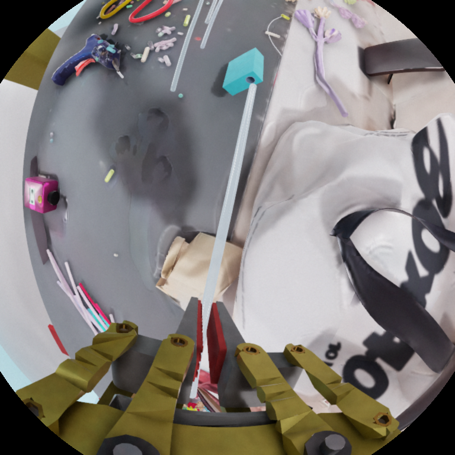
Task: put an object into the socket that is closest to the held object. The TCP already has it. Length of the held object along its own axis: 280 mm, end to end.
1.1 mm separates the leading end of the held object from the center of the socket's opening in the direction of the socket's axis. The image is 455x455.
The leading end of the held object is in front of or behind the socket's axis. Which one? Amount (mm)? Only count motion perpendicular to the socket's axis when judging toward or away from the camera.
5.2 mm behind

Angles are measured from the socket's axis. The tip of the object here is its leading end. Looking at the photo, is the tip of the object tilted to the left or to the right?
To the right.

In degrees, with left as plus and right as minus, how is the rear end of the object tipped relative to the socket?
+3°

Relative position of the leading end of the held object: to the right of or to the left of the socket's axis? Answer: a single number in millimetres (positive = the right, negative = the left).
3.3

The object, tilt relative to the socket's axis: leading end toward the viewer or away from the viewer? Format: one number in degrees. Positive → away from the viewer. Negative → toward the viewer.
1

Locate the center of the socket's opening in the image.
[250, 79]

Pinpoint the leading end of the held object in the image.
[253, 84]

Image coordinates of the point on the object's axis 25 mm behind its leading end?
[250, 100]

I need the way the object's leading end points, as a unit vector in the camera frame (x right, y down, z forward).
[0.19, -0.97, 0.13]

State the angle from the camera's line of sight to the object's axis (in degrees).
38

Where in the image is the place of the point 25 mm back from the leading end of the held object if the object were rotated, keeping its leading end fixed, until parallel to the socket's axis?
[251, 100]

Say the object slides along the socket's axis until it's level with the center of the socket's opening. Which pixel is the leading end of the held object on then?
[253, 84]

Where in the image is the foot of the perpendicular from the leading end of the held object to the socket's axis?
[250, 80]
